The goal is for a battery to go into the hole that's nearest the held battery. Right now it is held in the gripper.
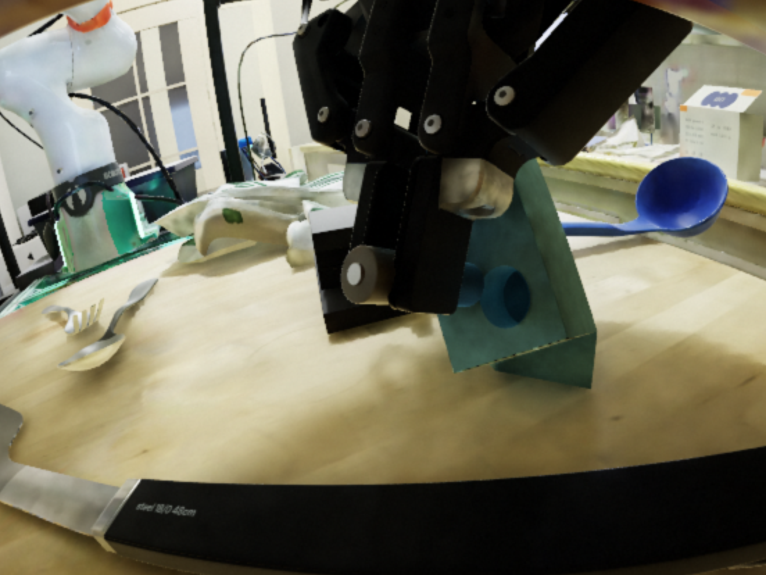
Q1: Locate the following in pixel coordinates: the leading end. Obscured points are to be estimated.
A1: x=468, y=285

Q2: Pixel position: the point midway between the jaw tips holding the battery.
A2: x=400, y=303

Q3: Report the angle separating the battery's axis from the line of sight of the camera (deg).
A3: 34°

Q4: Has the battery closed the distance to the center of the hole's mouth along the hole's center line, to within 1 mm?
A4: yes

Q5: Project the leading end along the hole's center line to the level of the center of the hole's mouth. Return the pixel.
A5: x=469, y=285

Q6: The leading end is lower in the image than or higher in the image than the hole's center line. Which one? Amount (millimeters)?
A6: higher, 3.9 mm

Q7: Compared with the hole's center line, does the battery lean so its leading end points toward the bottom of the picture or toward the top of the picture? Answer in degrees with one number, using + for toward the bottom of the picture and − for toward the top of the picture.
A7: +6

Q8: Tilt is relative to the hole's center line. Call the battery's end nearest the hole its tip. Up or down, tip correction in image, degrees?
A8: Up 6°

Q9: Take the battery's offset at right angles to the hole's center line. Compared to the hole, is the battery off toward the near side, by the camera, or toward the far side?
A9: Toward the far side, 12.8 mm.

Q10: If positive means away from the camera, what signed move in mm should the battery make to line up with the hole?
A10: -12.8 mm
